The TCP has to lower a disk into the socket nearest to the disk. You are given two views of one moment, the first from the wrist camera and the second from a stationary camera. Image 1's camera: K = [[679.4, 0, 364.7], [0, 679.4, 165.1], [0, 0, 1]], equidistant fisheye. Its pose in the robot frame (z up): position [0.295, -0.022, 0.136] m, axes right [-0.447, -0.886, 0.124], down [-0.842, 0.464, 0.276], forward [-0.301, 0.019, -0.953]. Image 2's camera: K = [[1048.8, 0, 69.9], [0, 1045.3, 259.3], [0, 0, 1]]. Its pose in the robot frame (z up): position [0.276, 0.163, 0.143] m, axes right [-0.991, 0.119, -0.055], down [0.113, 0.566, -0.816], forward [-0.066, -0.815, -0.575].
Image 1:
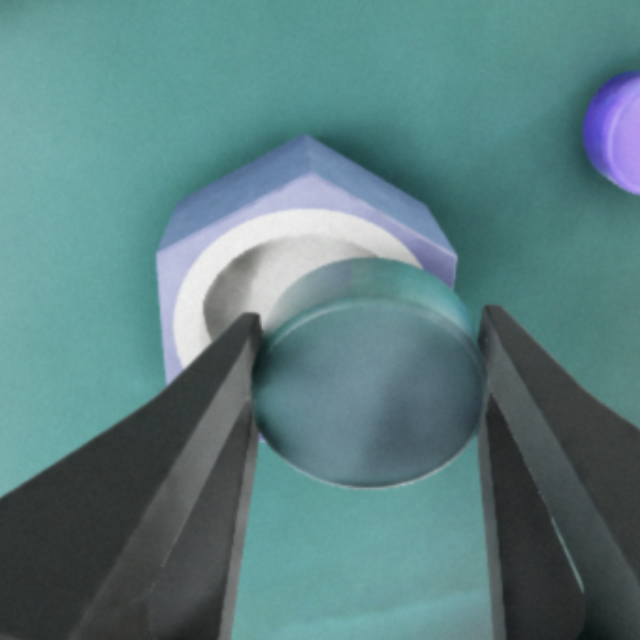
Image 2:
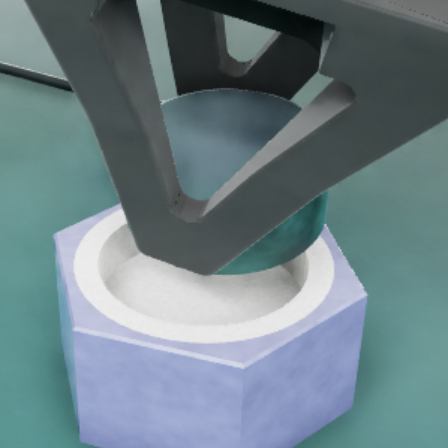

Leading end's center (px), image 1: [368, 354]
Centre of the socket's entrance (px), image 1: [306, 334]
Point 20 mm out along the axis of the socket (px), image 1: [313, 397]
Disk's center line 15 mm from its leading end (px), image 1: [368, 404]
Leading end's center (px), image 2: [224, 208]
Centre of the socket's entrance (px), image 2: [202, 260]
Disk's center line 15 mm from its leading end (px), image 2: [225, 145]
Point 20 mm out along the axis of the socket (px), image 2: [204, 169]
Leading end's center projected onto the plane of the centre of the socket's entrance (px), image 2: [223, 232]
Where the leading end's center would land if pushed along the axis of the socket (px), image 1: [364, 338]
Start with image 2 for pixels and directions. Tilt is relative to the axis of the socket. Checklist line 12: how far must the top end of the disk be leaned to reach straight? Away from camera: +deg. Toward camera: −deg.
7°
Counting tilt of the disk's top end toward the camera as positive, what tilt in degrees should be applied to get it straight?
-7°
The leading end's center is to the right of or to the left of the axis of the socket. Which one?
Right
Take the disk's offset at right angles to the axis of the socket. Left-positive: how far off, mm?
-4.0 mm
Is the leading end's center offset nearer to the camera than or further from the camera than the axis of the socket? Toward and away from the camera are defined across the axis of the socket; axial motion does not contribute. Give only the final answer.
Further
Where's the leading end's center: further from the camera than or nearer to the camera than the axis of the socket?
Further
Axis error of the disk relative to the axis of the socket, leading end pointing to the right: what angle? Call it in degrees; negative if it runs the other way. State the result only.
1
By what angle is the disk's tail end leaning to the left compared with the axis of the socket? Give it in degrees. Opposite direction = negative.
1
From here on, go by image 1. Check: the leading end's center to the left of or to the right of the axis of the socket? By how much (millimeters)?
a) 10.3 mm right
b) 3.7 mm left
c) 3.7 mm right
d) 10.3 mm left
a
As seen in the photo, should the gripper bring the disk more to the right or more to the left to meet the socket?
It should bring it more to the left.
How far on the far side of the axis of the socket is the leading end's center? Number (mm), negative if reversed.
3.0
